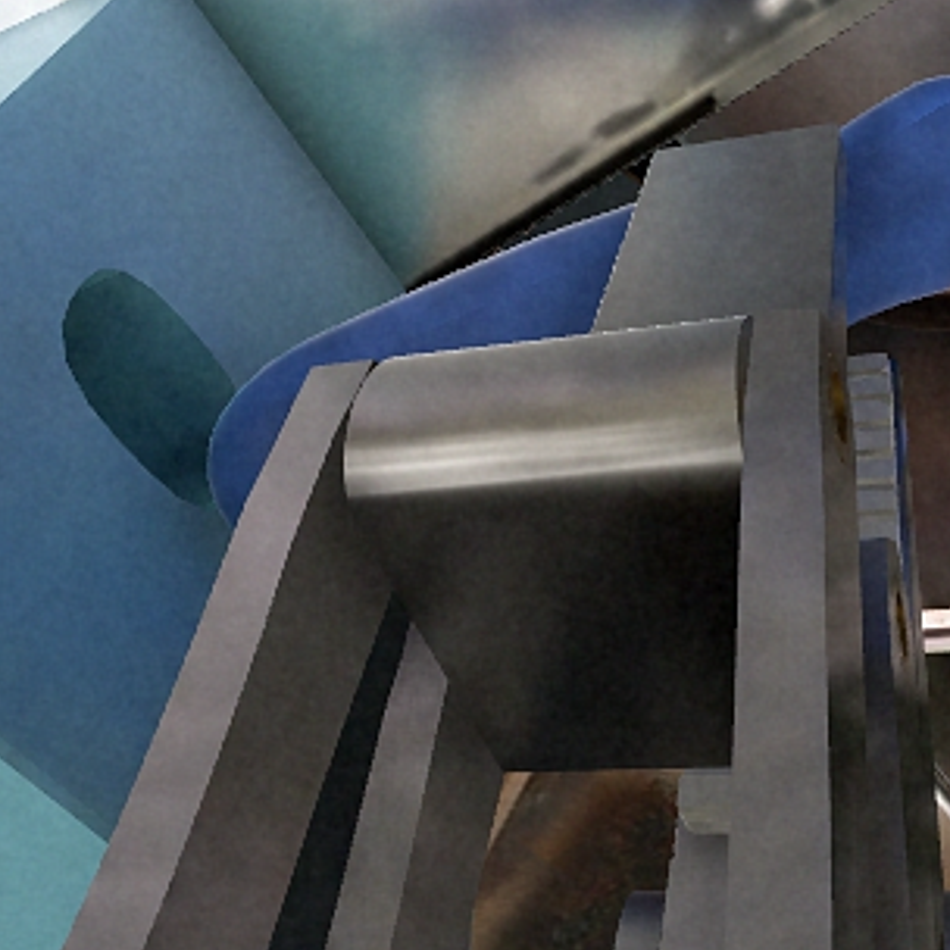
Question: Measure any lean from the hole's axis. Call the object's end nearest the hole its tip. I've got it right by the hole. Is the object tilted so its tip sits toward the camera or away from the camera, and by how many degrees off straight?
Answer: Tip toward the camera, 14°
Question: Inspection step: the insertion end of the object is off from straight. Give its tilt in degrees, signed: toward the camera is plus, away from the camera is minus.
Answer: 14°
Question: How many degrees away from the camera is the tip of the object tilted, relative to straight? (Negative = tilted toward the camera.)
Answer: -14°
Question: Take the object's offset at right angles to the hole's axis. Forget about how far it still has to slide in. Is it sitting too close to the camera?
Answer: Yes
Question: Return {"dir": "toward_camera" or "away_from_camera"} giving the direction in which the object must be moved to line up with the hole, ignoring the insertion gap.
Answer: {"dir": "away_from_camera"}
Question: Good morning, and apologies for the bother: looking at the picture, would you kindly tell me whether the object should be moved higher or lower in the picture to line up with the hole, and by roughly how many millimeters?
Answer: Higher, by 16.0 mm
